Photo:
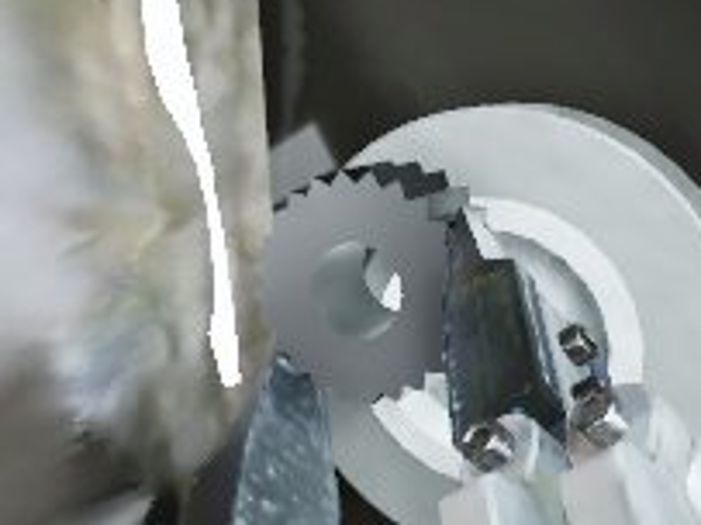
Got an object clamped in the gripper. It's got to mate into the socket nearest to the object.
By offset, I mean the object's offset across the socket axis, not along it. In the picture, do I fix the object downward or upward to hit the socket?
Fix it downward in the picture.
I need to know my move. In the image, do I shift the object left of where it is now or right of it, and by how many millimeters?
Right of it, 15.6 mm
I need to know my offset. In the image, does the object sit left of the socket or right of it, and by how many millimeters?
Left of it, 15.6 mm
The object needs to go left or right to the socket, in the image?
Right
